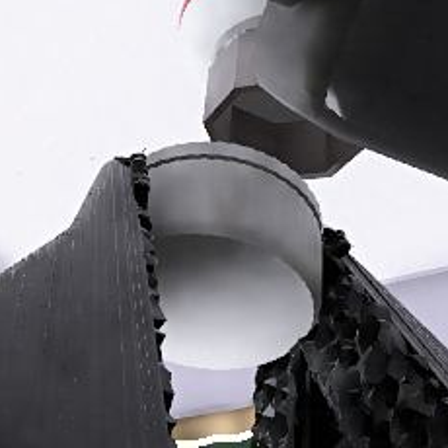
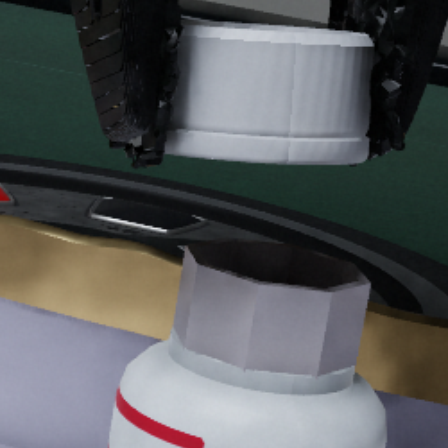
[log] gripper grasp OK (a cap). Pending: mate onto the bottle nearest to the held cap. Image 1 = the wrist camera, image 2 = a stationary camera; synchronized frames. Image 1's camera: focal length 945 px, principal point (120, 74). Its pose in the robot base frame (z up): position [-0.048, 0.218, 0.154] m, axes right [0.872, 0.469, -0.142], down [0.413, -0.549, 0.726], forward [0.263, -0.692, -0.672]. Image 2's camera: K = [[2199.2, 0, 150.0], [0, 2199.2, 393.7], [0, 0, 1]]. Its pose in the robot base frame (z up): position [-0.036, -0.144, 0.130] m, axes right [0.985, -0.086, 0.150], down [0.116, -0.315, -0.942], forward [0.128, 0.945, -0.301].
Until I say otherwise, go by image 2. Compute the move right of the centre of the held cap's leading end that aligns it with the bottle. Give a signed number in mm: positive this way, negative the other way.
6.2

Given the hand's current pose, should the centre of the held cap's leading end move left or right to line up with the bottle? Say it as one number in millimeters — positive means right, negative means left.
6.2

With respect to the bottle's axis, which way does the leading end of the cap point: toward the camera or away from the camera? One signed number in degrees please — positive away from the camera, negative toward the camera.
-6.1

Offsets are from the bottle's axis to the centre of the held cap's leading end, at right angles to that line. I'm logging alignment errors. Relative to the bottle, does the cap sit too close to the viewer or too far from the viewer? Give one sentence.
It sits too close to the viewer.

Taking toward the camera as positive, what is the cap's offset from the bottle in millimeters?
7.1 mm

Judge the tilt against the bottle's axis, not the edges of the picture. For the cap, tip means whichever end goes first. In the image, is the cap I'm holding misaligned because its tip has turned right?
Yes

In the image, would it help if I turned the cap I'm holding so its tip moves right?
No
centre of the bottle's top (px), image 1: (284, 134)
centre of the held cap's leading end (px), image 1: (214, 217)
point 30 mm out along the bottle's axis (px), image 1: (278, 315)
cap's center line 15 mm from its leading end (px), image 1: (205, 304)
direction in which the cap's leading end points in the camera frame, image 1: [0.15, -0.62, 0.77]
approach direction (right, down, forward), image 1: [0.14, -0.73, 0.67]
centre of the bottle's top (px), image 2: (277, 263)
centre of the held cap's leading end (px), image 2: (247, 151)
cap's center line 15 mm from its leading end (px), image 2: (255, 29)
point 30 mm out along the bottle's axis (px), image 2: (317, 33)
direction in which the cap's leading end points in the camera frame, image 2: [-0.06, 0.98, 0.19]
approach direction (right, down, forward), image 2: [-0.15, 0.94, 0.30]
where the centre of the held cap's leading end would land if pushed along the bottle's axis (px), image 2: (227, 268)
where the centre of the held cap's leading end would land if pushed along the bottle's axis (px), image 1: (221, 135)
